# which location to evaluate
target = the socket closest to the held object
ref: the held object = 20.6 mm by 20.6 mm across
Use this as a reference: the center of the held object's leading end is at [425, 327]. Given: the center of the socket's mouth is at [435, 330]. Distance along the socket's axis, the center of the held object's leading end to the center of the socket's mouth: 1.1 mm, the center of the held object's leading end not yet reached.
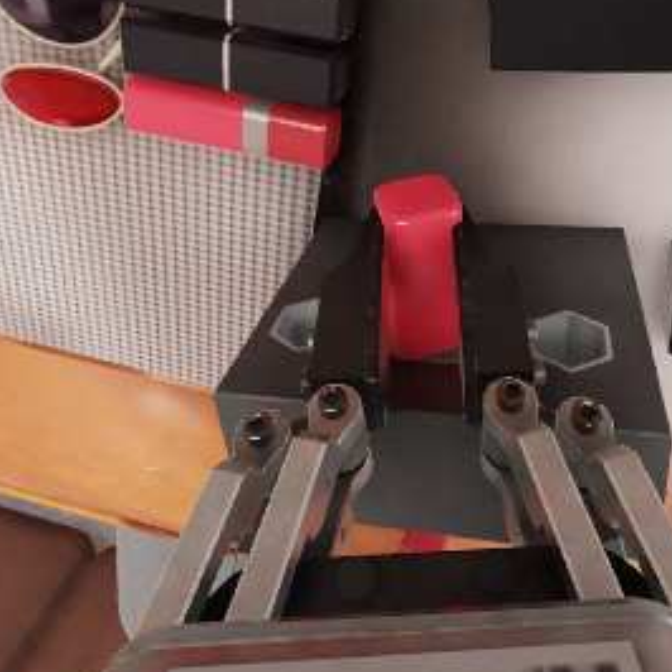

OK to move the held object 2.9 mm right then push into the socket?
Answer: Not yet. Tilt the held object's back end 4 deg farther from the camera, pivoting on its leading end. Roll it 25 deg clockwise, as seen from its back end. Then make that move, and slide it straight in.
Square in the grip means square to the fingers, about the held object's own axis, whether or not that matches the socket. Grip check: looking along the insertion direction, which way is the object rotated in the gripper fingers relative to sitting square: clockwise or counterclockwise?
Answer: Counterclockwise
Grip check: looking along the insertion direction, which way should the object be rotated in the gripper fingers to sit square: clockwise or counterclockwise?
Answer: Clockwise
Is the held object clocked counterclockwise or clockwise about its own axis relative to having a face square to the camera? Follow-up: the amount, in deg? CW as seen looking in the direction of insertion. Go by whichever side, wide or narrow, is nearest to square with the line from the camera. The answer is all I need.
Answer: Counterclockwise, 13 deg
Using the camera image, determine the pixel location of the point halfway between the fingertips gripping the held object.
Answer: [418, 203]
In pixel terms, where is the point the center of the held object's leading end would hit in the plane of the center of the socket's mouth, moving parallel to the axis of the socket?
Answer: [425, 331]
